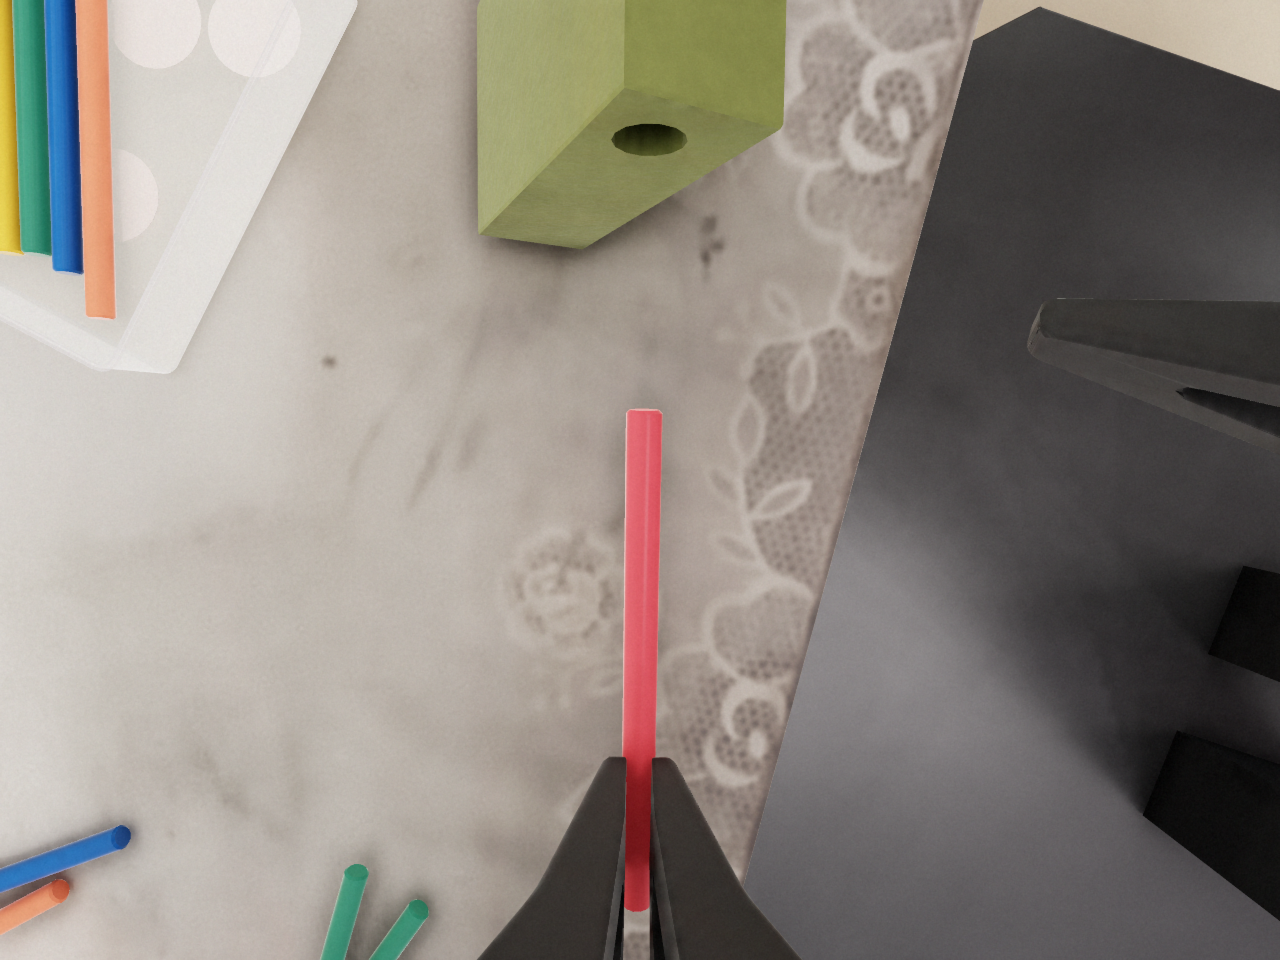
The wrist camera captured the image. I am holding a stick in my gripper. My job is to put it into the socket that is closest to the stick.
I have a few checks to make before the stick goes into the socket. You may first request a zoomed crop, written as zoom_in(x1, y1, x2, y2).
zoom_in(240, 0, 850, 610)
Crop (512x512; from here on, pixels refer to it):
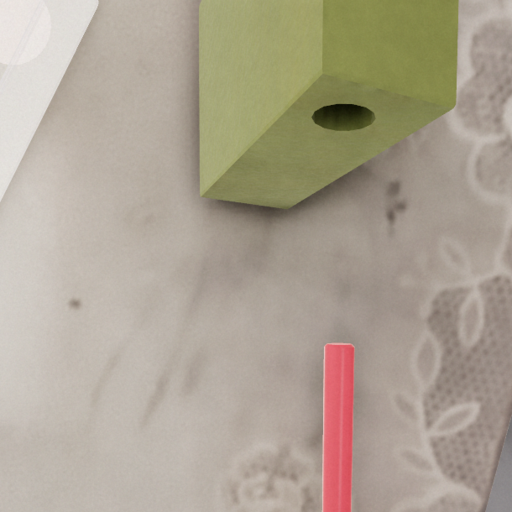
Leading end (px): (339, 343)
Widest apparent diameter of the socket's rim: 63 px
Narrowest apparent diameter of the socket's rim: 27 px
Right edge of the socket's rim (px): (375, 118)
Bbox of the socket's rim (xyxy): [312, 103, 375, 130]
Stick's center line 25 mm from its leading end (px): (337, 493)
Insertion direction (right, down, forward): [0.01, -1.00, -0.07]
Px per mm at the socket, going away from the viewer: 2.8
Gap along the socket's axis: 33.6 mm
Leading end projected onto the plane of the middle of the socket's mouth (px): (341, 127)

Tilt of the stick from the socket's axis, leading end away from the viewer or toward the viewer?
Toward

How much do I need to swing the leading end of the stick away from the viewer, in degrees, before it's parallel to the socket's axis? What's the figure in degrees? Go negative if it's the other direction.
6

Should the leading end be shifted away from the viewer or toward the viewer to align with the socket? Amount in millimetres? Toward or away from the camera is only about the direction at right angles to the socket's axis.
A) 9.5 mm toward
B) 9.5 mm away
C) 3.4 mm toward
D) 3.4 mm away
C

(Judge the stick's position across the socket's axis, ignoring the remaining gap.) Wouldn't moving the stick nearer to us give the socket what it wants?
Yes

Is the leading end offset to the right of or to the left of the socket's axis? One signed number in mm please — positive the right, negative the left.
-0.2
